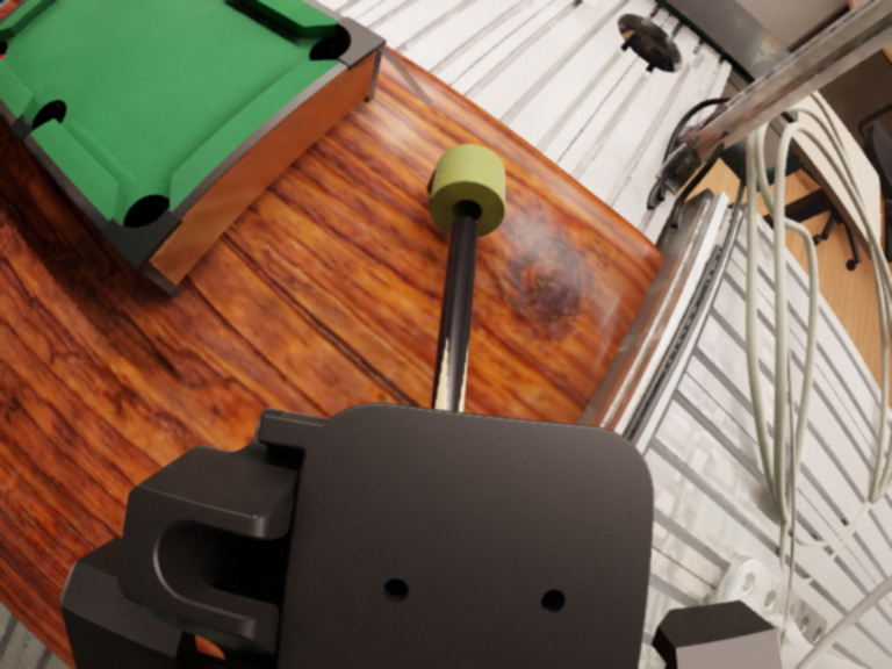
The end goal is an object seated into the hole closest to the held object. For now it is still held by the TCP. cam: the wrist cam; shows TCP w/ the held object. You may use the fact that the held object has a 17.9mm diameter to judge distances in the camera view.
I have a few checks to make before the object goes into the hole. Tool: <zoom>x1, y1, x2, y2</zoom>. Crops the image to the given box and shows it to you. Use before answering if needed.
<zoom>410, 150, 540, 280</zoom>
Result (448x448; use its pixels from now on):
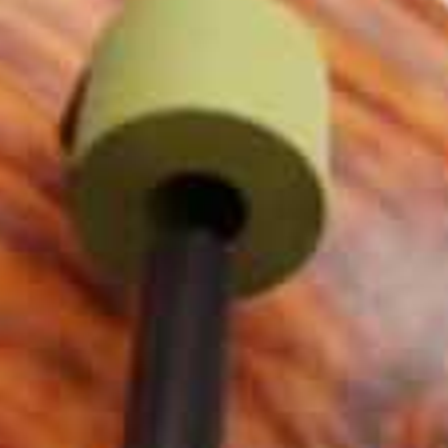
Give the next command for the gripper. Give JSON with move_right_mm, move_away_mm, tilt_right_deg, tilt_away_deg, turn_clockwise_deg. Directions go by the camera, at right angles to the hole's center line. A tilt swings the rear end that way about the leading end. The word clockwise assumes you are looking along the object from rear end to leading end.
{"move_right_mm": 0.7, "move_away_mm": -2.9, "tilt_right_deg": 0, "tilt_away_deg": 1, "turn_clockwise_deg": 0}
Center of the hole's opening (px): [196, 211]
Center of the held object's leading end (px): [189, 253]
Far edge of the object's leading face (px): [186, 283]
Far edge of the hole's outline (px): [193, 250]
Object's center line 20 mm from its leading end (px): [182, 325]
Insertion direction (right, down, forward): [0.09, -0.82, 0.56]
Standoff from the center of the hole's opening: 0.89 cm
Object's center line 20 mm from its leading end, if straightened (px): [182, 327]
